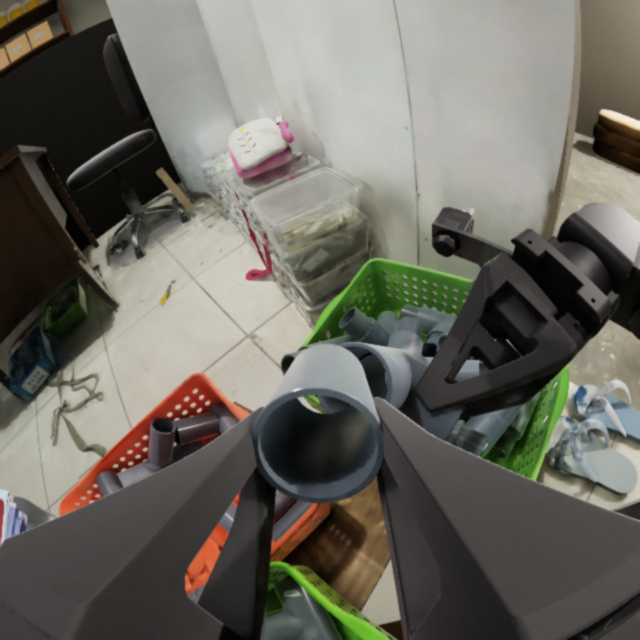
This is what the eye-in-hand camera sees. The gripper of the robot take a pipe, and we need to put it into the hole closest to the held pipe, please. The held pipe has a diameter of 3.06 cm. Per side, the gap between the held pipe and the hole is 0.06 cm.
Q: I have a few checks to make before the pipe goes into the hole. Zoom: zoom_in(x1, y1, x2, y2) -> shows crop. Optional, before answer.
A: zoom_in(190, 260, 560, 630)
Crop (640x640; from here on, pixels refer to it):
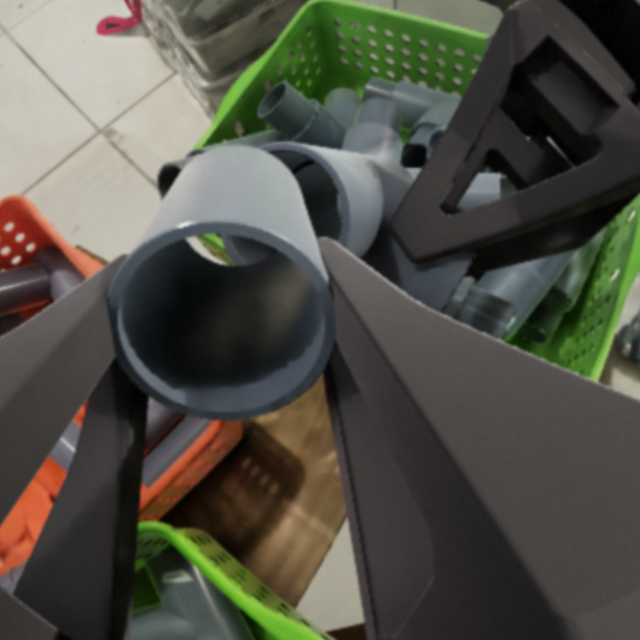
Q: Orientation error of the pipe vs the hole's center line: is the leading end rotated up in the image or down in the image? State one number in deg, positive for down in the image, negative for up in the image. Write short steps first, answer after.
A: Leading end at [235, 211]
50 mm back along its center line: [223, 309]
If it were straight, that would be at [75, 221]
The difference has a component of 96.6 px down in the image
At about 6.81 px/mm, that's 96.6 / 6.81 = 14.2 mm
Its rear end leans asin(14.2 / 50) = 16° that way, so its leading end points up in the image
Final answer: -16
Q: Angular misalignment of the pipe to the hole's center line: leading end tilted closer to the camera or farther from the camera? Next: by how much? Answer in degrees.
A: 25° farther
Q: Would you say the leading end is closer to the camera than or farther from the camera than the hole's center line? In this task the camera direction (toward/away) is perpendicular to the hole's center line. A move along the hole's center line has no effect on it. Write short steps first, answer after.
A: Leading end at [235, 211], hole at [280, 215]
Gap along the axis ≈ 18.1 mm
Pushed straight in, it lands at [270, 208]
Its miss has a component of 9.3 px farther from the camera
Scale that way ≈ 3.56 px/mm
Offset = 9.3 / 3.56 = 2.6 mm
Final answer: Farther
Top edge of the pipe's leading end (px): [227, 145]
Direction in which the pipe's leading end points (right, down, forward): [0.06, -0.09, 0.99]
